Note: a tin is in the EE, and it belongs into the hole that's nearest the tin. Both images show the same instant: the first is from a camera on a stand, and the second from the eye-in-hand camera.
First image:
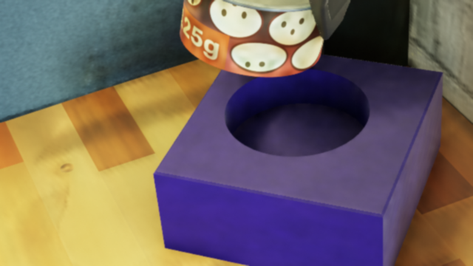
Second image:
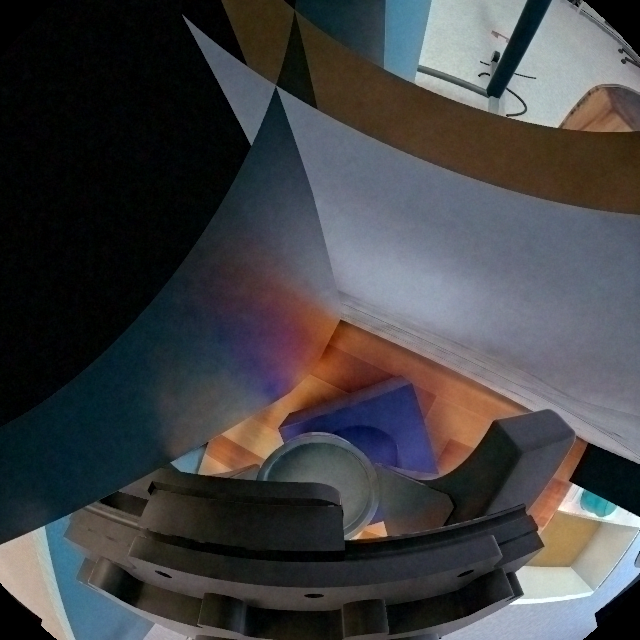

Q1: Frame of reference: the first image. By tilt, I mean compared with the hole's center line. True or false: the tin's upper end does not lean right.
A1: false

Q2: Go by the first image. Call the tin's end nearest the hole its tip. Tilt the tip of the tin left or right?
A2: Right

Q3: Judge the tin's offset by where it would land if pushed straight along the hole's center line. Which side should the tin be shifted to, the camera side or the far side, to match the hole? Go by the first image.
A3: The camera side, 19.2 mm.

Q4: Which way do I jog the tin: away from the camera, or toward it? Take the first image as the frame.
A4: toward

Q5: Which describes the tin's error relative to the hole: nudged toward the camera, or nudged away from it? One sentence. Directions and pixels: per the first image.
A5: It's nudged away from the camera.

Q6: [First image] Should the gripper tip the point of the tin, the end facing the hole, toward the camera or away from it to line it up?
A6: Away from it

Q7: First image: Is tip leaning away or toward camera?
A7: toward

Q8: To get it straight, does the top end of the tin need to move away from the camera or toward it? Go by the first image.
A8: Toward

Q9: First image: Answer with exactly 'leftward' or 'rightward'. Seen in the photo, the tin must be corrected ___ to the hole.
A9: rightward
